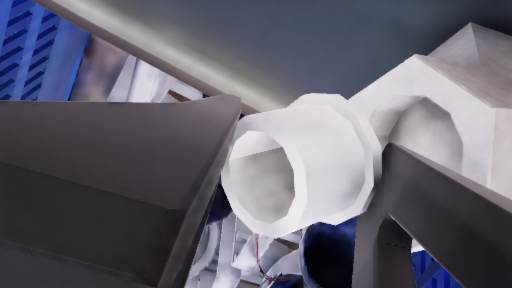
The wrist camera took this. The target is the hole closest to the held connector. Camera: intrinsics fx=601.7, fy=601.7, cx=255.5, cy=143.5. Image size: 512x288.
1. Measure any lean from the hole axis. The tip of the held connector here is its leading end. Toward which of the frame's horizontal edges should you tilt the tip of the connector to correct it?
Toward the bottom edge

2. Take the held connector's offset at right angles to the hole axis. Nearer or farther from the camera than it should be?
farther

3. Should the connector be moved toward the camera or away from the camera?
toward the camera

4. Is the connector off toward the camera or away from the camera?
away from the camera
